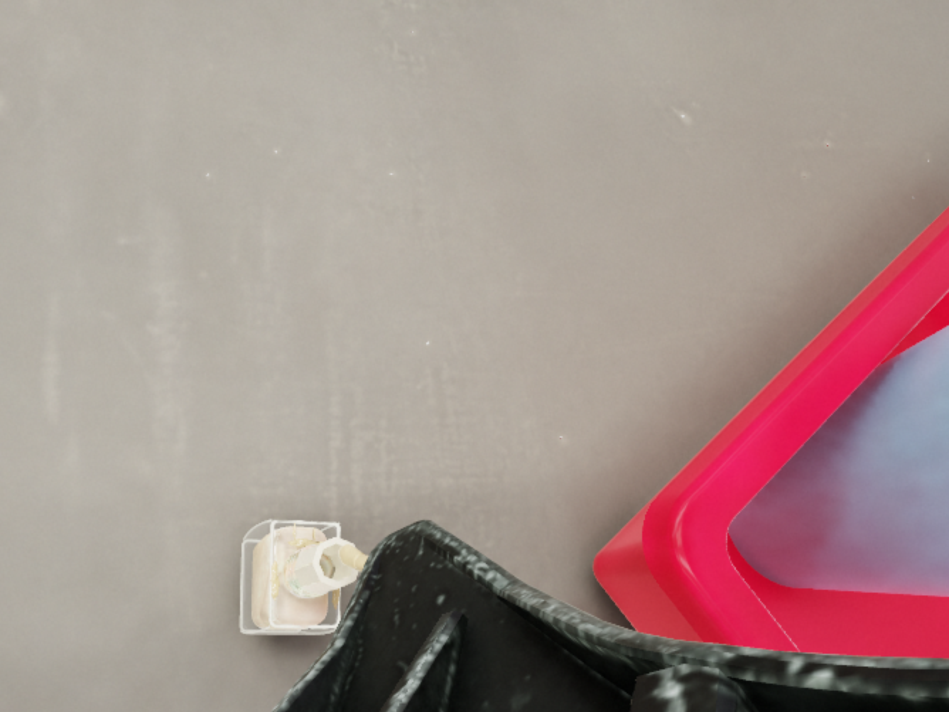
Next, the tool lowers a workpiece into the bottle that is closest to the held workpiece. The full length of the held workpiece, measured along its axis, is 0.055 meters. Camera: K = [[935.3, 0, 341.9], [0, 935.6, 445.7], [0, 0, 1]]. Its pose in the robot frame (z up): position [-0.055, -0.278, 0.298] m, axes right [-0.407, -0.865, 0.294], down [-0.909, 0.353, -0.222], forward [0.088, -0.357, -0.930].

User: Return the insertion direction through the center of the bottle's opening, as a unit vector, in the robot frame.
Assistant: [0.00, 0.00, -1.00]
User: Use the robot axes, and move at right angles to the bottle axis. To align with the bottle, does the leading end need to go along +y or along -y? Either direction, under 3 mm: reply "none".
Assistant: none
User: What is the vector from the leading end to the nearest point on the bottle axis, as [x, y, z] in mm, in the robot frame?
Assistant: [-1.7, 0.9, 0.0]
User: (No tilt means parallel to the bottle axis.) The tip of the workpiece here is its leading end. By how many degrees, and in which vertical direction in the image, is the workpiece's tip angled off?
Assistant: 21° up
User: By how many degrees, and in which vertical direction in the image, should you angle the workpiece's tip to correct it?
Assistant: 21° down
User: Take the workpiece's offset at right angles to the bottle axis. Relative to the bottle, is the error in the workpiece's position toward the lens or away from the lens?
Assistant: Away from the lens
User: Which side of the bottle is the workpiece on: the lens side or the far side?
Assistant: the far side
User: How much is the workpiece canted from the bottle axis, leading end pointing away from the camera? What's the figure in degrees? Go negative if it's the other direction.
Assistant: 0
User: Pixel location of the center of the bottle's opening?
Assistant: (337, 562)
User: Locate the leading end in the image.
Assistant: (342, 551)
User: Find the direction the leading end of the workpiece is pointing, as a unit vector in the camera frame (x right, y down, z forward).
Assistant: [-0.41, -0.12, 0.91]
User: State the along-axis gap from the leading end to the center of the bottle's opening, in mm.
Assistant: 3.2
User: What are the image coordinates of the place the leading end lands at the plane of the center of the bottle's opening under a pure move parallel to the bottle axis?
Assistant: (337, 553)
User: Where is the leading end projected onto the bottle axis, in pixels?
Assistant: (341, 560)
